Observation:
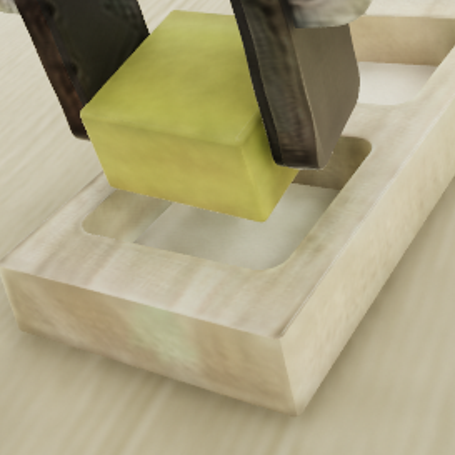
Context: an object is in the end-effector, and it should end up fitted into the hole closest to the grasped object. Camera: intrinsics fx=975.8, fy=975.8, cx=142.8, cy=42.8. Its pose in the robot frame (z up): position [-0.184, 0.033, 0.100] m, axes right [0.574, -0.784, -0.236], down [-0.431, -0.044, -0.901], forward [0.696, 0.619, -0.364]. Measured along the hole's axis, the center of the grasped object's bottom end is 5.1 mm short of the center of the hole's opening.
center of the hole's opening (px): (228, 184)
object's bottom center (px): (227, 146)
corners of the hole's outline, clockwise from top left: (71, 229), (193, 118), (383, 139), (275, 273)
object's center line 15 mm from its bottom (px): (204, 77)
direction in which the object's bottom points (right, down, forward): [0.29, 0.81, 0.52]
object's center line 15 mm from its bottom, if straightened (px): (208, 68)
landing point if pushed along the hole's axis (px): (233, 171)
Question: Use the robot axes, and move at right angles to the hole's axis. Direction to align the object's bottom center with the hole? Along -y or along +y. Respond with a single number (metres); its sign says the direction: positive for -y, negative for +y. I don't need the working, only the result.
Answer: +0.0013
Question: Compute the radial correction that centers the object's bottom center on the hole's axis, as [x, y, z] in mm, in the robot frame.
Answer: [-3.8, -1.3, 0.0]
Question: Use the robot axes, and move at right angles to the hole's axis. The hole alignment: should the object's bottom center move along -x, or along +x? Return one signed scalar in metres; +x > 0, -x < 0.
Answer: -0.0038
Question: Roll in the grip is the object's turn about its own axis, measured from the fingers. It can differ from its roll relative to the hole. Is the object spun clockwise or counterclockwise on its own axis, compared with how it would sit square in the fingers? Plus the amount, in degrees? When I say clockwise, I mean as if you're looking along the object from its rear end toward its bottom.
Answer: clockwise, 5.2 deg
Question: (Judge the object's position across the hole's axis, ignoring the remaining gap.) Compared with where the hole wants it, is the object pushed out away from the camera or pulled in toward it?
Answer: Pushed out
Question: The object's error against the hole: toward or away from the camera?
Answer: Away
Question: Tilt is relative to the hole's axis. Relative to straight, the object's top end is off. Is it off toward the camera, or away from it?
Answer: toward
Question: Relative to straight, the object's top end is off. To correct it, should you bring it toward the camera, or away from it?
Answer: away
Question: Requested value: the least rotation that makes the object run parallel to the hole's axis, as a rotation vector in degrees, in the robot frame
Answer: [-3, 10, 0]
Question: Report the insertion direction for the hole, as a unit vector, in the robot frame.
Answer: [0.00, 0.00, -1.00]
